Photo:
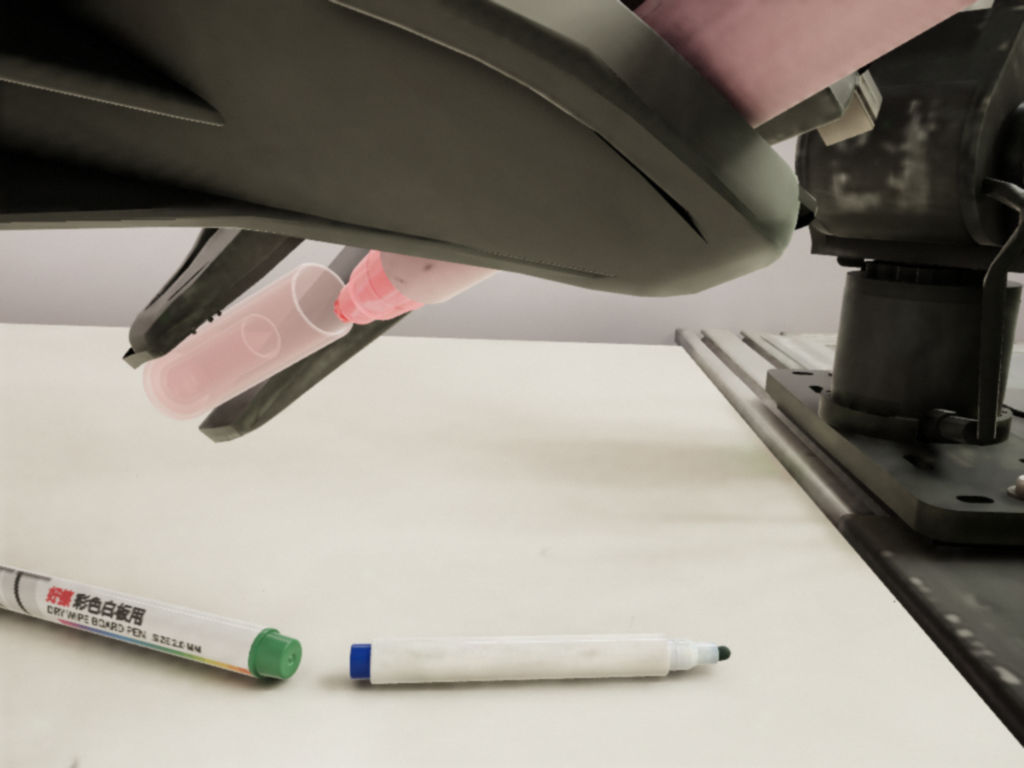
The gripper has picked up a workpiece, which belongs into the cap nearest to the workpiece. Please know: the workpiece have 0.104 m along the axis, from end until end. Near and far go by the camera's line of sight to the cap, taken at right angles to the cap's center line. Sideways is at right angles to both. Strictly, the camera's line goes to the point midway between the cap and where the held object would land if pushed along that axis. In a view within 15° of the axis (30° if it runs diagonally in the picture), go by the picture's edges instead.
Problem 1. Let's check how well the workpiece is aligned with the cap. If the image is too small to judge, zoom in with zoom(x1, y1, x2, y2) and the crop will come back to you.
zoom(140, 140, 540, 540)
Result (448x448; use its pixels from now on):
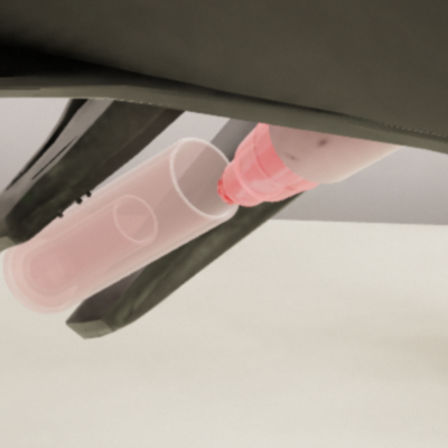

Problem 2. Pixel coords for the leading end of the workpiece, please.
x=226, y=193

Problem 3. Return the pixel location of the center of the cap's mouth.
x=206, y=179

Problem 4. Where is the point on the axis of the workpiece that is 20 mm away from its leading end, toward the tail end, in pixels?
x=290, y=147

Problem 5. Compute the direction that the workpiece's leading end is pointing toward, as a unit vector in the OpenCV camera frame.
[-0.52, 0.19, 0.84]

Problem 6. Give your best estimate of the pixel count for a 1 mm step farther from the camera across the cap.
4.9

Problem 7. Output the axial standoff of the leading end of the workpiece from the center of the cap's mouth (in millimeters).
9 mm

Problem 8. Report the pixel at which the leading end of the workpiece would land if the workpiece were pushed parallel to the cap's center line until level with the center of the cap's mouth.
x=183, y=217

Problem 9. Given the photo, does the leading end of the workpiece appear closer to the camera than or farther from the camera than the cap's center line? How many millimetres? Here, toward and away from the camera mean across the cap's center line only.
Closer, 8 mm

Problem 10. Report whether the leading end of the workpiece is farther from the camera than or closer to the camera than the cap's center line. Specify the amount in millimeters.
Closer, 8 mm

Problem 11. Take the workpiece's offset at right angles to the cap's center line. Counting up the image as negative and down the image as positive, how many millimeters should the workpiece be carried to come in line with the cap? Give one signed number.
-3 mm

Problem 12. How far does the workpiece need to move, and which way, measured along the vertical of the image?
3 mm toward the top

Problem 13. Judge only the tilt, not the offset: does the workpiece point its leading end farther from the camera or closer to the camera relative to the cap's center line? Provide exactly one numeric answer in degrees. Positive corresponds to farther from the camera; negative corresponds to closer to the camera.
23.1

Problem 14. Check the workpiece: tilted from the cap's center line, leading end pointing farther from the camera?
Yes
